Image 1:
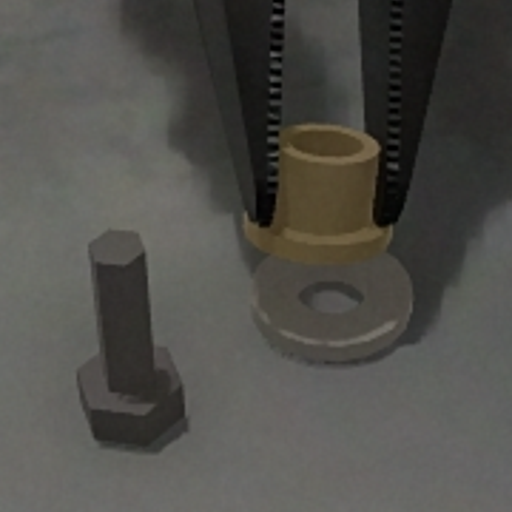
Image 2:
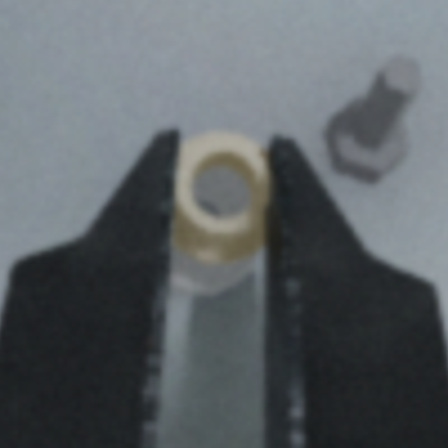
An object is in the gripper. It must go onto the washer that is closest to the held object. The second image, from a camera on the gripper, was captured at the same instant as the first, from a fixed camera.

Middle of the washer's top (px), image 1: (331,288)
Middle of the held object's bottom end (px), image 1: (317,232)
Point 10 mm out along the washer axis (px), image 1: (334,208)
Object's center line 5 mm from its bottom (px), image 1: (322,183)
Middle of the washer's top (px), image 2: (196,220)
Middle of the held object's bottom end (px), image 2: (219,198)
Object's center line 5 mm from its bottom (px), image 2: (221,191)
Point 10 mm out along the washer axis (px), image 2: (210,183)
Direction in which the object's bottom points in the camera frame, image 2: [-0.08, 0.36, 0.93]
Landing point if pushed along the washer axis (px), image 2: (210,223)
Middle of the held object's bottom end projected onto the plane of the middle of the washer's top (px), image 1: (315,288)
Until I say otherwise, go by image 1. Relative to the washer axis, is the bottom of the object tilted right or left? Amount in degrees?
Left, 3°
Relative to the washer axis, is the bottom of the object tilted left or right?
Left
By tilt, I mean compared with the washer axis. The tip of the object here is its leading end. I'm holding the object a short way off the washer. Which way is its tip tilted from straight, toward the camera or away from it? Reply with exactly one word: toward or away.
toward
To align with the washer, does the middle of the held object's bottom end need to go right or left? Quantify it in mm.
Right, 2 mm
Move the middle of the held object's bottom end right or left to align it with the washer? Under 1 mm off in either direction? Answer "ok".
Right
